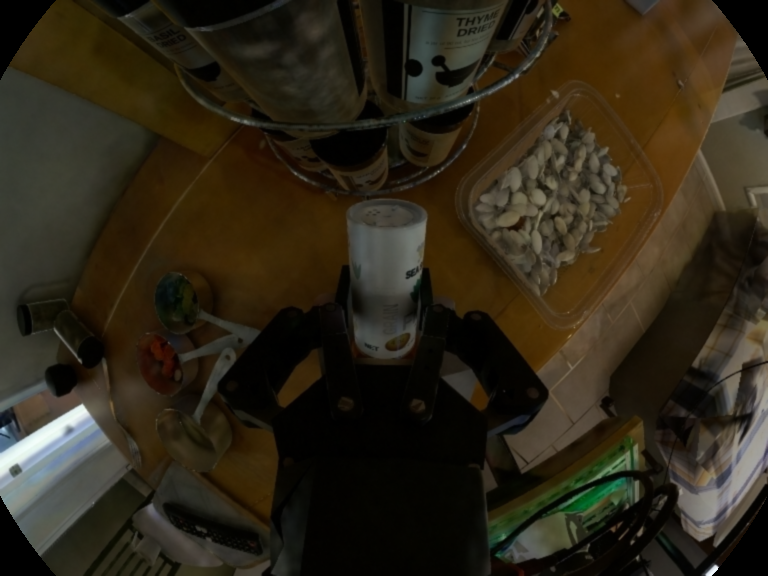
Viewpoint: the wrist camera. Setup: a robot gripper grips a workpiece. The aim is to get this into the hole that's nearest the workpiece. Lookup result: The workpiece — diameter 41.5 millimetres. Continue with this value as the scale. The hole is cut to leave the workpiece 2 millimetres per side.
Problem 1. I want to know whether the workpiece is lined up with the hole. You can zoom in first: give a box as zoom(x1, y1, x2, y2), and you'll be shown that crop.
zoom(250, 110, 510, 370)
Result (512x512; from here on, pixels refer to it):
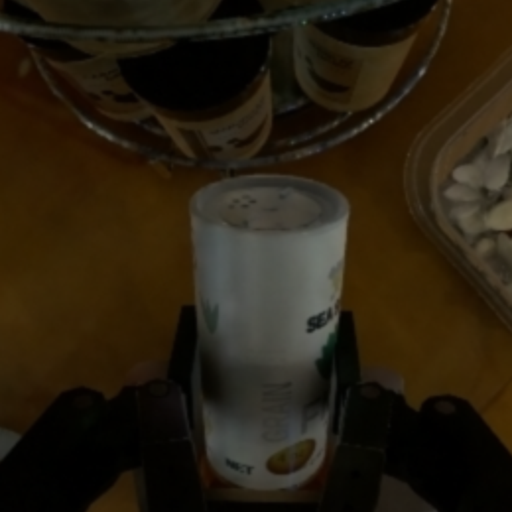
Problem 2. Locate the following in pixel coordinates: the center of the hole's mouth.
(267, 464)
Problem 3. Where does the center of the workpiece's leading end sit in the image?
(265, 450)
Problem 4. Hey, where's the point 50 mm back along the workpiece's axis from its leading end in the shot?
(267, 330)
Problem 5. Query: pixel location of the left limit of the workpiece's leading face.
(205, 449)
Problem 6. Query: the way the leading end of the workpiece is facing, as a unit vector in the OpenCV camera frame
[-0.01, 0.81, 0.59]
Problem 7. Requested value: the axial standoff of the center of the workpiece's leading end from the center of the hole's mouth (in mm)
1.6 mm
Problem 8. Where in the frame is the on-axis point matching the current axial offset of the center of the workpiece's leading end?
(267, 460)
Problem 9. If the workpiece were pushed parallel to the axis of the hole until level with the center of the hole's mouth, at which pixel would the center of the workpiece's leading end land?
(265, 453)
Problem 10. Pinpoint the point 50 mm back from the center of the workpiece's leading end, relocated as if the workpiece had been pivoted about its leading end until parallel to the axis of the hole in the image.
(267, 324)
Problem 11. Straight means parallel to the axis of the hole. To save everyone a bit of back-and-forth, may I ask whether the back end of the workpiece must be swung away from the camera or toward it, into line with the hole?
Away
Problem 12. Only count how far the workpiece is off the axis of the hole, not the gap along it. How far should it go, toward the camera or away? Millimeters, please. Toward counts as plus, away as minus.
+5.2 mm
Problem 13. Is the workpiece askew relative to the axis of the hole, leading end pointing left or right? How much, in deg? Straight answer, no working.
Left, 0.1°
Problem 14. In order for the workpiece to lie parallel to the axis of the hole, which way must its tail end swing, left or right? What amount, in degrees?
Left, 0.1°
